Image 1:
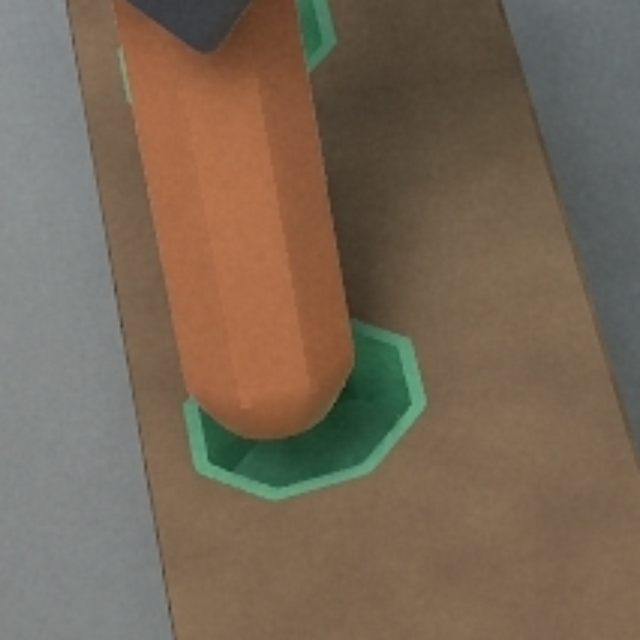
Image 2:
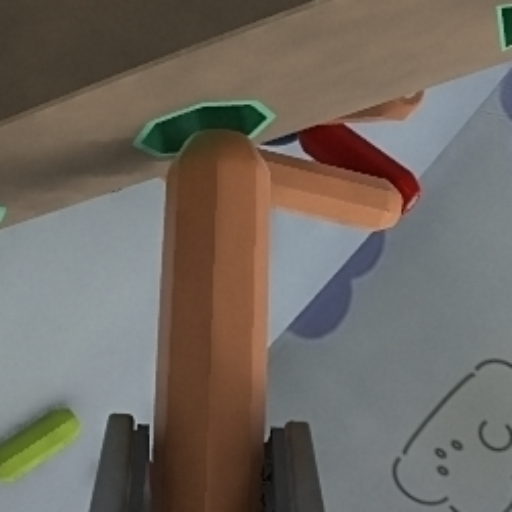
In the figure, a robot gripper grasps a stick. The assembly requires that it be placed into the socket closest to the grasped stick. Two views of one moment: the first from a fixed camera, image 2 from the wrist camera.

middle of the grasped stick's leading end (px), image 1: (276, 411)
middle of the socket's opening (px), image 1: (304, 404)
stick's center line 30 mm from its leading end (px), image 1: (231, 154)
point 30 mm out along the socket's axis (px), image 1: (229, 193)
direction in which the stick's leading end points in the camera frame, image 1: [0.11, 0.86, 0.50]
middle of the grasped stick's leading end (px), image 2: (220, 139)
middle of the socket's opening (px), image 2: (204, 130)
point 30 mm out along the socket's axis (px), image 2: (240, 294)
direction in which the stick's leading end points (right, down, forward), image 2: [0.03, -0.94, 0.35]
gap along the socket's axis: 2 mm
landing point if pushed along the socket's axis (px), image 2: (218, 131)
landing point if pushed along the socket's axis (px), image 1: (280, 422)

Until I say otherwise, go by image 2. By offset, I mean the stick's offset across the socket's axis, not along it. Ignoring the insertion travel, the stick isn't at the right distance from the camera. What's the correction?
Bring it closer to the camera.

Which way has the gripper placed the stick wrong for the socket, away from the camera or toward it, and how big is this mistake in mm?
Away from the camera, 2 mm.

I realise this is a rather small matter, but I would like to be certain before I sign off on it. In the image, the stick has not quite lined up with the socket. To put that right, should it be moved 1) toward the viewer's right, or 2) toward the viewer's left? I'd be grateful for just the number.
2

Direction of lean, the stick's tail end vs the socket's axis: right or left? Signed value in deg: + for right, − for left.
-13.8

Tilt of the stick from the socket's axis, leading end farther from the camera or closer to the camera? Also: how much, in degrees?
farther, 3.0°

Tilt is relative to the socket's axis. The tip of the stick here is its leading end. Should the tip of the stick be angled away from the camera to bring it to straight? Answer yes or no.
no

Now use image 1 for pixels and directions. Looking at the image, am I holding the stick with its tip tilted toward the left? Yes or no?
Yes

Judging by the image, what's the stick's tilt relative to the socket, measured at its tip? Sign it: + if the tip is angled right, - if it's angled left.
-8.3°

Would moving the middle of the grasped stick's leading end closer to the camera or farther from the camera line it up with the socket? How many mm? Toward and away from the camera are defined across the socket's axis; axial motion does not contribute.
farther, 1 mm

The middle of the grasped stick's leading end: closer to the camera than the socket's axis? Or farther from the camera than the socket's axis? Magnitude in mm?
closer, 1 mm
